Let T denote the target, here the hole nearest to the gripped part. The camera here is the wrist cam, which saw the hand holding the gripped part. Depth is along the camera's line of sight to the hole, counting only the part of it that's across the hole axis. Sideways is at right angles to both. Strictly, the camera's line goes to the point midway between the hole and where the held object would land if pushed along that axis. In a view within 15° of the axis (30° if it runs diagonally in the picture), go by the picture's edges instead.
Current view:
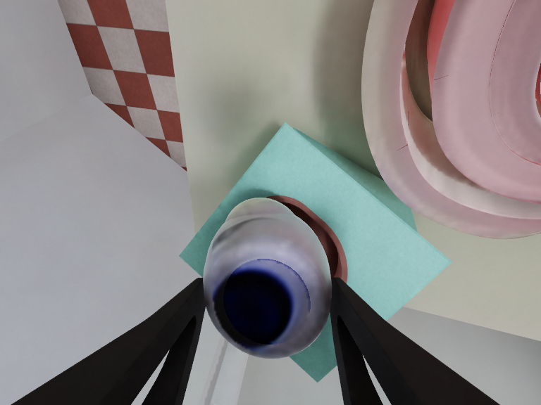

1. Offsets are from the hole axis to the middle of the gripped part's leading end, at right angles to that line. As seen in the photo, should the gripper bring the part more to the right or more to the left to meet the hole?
It should bring it more to the right.
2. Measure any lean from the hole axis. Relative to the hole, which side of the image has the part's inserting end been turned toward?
Left
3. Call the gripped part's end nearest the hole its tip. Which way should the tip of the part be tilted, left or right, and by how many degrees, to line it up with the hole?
Right, 9 degrees
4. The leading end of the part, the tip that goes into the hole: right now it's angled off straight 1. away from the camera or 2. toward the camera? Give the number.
1
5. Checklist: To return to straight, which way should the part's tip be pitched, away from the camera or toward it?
The tip should be pitched 4° toward the camera.
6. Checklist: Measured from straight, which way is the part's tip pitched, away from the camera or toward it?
The tip is pitched 4° away from the camera.
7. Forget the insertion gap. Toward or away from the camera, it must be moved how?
Away from the camera
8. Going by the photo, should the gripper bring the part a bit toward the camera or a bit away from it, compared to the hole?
A bit away from the camera, 1.5 mm.
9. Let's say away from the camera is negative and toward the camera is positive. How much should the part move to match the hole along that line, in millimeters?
-1.5 mm
